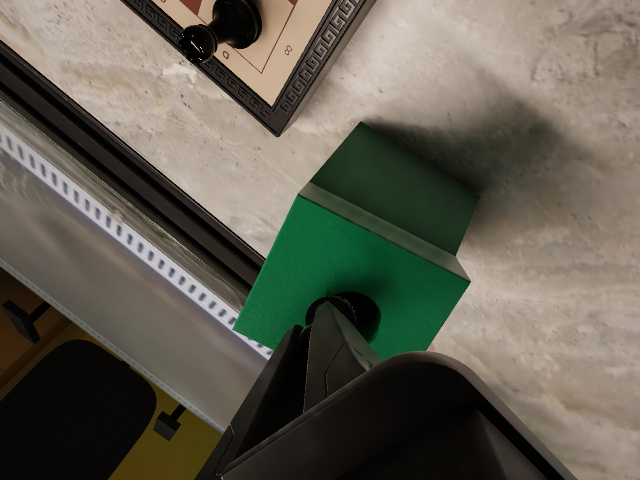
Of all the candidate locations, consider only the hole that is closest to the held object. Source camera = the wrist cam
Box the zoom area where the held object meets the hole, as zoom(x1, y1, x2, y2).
zoom(270, 210, 420, 360)
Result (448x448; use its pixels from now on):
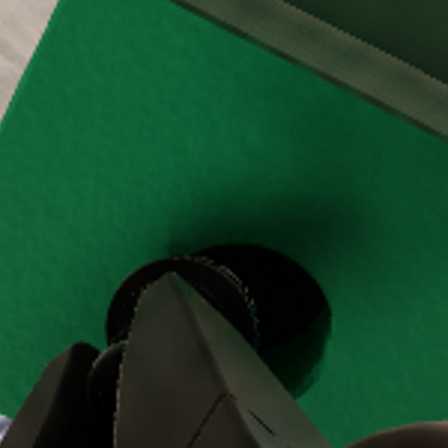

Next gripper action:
Swing the held object's tail end 11° right and 8° farther from the camera, pivoting on its leading end. Move the held object 5 mm right. Then slide it straight in.

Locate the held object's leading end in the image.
[191, 322]

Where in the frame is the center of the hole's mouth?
[239, 330]

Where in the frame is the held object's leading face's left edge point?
[123, 308]

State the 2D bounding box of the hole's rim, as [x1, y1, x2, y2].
[145, 243, 334, 415]

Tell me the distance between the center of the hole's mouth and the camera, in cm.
14.1 cm

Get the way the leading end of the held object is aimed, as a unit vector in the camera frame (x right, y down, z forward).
[0.28, -0.11, 0.95]

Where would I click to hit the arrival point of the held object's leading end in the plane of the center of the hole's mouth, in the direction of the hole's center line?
[192, 314]
